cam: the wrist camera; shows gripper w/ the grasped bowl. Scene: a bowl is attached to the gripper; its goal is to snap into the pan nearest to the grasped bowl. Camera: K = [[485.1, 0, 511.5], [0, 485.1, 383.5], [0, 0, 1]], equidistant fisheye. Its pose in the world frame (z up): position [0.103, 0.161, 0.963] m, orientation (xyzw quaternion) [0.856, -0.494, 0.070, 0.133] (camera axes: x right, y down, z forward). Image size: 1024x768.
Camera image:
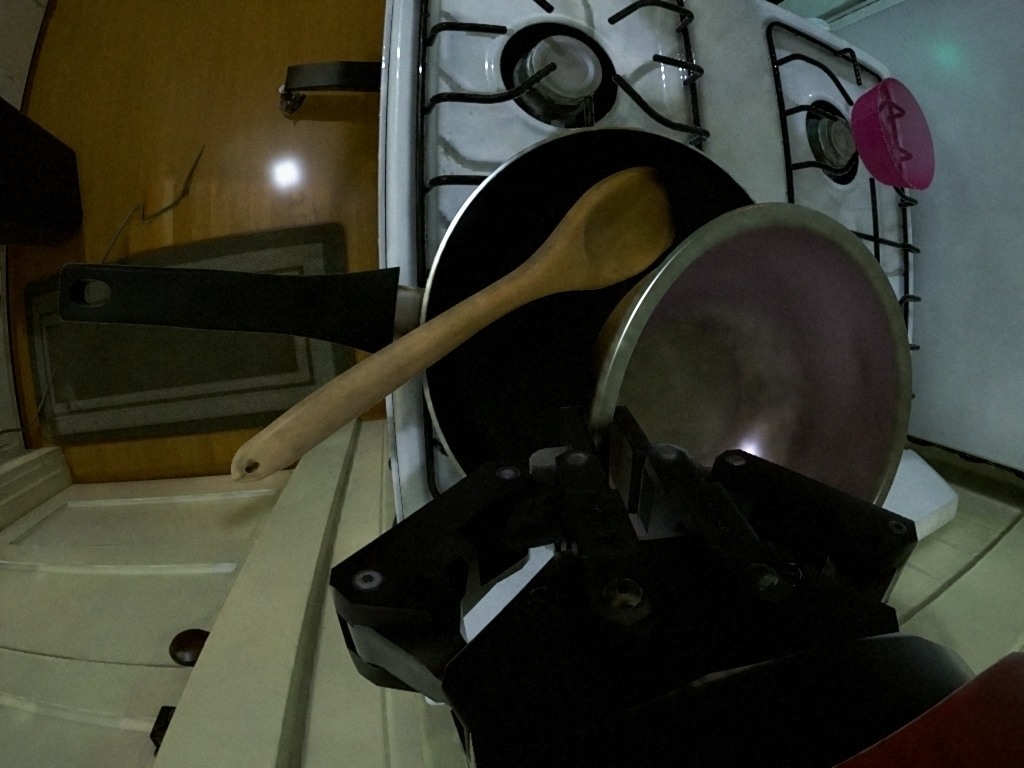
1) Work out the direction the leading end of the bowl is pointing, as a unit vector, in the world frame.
[0.01, -0.05, -1.00]
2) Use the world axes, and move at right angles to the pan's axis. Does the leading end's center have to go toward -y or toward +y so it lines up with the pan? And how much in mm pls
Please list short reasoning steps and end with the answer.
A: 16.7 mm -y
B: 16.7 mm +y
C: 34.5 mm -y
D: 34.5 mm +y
Move toward the bottom of the picture ≈ -24.1 mm, along [-0.95, -0.31, 0.00]
Move away from the viewer ≈ -9.7 mm, along [0.31, -0.95, 0.00]
y: -24.1 × -0.31 + -9.7 × -0.95 = 16.7 mm
Answer: B
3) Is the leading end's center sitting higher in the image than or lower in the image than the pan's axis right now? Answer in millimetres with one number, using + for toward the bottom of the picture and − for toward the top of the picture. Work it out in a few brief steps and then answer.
Leading end at (682,395), pan at (647,343)
Gap along the axis ≈ 33.6 mm
Pushed straight in, it lands at (651,385)
Its miss has a component of 39.9 px toward the bottom of the picture
Scale that way ≈ 1.66 px/mm
Offset = 39.9 / 1.66 = 24.0 mm
Answer: 24.0
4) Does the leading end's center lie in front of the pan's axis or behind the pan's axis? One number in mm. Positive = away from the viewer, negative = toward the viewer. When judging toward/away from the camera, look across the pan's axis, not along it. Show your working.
Leading end at (682,395), pan at (647,343)
Gap along the axis ≈ 33.6 mm
Pushed straight in, it lands at (651,385)
Its miss has a component of 13.6 px away from the viewer
Scale that way ≈ 1.4 px/mm
Offset = 13.6 / 1.4 = 9.7 mm
Answer: 9.7
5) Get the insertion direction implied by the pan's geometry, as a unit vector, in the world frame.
[0.00, 0.00, -1.00]
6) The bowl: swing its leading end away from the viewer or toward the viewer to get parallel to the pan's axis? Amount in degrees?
toward, 3 deg
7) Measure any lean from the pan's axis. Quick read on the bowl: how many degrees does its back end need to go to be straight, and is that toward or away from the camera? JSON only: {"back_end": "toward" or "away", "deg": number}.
{"back_end": "away", "deg": 3}
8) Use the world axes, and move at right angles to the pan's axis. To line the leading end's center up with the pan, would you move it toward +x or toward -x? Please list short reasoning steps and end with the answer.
Move toward the bottom of the picture ≈ -24.1 mm, along [-0.95, -0.31, 0.00]
Move away from the viewer ≈ -9.7 mm, along [0.31, -0.95, 0.00]
x: -24.1 × -0.95 + -9.7 × 0.31 = 19.9 mm
Answer: +x
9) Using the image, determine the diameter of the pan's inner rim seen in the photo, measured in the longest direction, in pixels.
413 px
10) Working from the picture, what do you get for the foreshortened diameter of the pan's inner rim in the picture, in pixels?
366 px
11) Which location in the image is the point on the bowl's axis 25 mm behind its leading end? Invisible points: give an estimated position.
(707,403)
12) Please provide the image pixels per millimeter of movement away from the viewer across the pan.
1.4
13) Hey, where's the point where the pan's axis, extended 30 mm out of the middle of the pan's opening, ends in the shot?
(674,348)
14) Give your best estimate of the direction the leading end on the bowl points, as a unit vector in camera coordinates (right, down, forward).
[-0.20, -0.15, 0.97]
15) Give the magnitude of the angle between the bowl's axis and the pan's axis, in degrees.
3 deg
